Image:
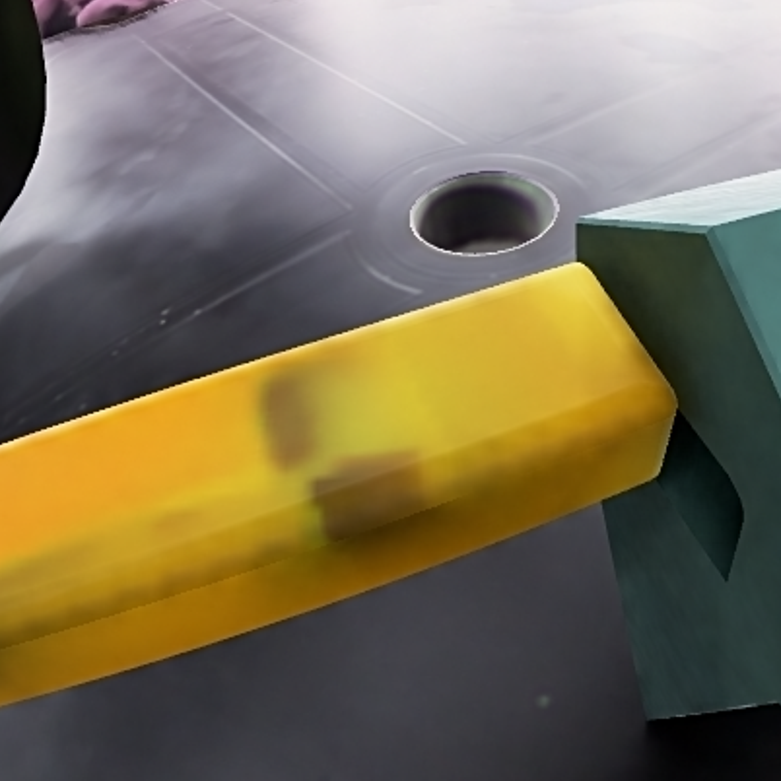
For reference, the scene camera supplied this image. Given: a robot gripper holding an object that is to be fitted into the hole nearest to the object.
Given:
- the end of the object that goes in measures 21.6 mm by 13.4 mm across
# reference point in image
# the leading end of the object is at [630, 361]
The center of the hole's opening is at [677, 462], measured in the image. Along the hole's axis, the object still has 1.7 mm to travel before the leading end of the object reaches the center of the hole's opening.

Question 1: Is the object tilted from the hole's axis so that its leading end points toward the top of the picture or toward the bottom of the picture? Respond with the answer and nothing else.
down

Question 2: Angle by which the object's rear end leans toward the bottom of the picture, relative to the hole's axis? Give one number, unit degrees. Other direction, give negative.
-2

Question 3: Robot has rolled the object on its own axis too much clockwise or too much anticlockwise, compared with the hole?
clockwise

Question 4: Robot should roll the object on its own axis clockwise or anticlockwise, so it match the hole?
anticlockwise

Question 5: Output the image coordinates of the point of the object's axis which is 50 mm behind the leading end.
[141, 511]

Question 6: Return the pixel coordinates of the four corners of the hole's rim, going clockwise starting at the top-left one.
[628, 341], [748, 501], [727, 584], [624, 433]

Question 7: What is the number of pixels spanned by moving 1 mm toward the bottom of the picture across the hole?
9.6

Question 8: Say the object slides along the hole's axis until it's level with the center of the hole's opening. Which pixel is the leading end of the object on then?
[645, 356]

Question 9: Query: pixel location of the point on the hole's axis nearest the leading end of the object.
[663, 468]

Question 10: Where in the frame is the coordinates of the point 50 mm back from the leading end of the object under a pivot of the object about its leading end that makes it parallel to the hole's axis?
[148, 531]
